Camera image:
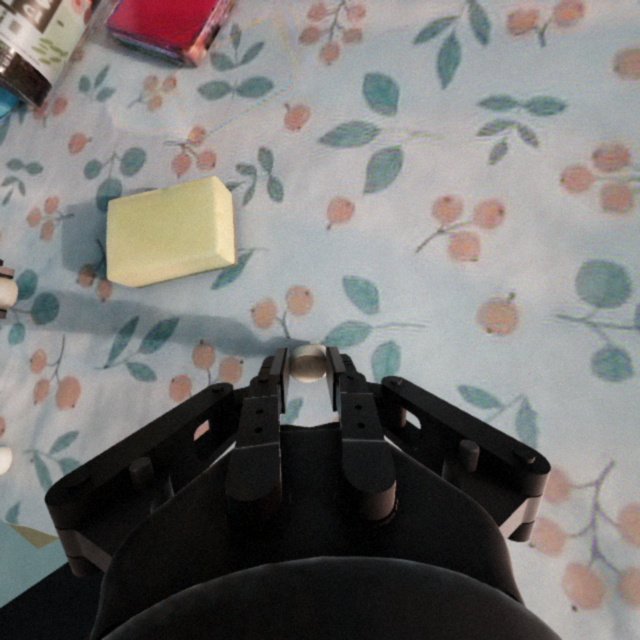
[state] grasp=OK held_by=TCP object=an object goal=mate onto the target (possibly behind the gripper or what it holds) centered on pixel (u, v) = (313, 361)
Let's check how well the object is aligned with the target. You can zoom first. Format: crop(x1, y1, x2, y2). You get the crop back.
crop(250, 310, 350, 410)
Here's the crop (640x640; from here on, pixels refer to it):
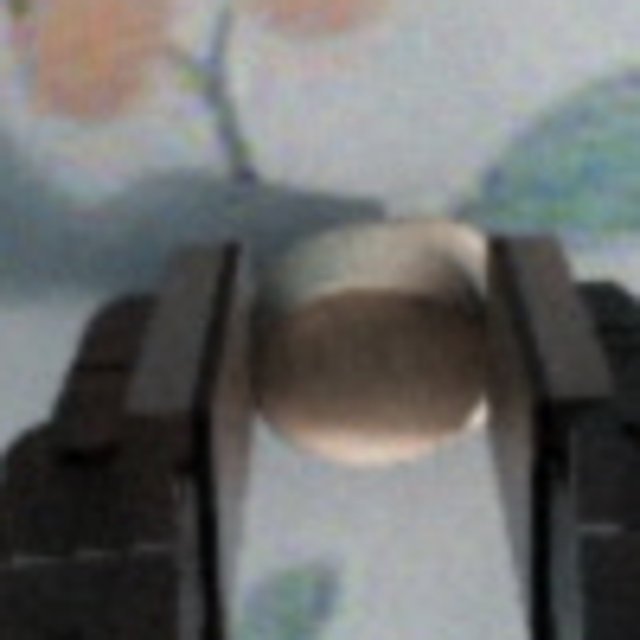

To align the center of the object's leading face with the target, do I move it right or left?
right

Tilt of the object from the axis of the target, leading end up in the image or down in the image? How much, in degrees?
up, 39°

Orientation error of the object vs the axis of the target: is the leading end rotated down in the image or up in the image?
up

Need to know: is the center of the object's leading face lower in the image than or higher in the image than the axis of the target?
higher

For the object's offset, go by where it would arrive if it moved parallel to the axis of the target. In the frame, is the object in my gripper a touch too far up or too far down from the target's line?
up
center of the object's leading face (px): [367, 314]
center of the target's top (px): [405, 329]
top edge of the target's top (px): [405, 217]
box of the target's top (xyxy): [299, 218, 514, 441]

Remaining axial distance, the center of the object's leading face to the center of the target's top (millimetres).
Hard to tell from nearly end-on: about 7 to 25 mm. A look from the side would settle it.
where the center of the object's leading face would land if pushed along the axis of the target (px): [390, 312]
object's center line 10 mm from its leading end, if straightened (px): [342, 315]
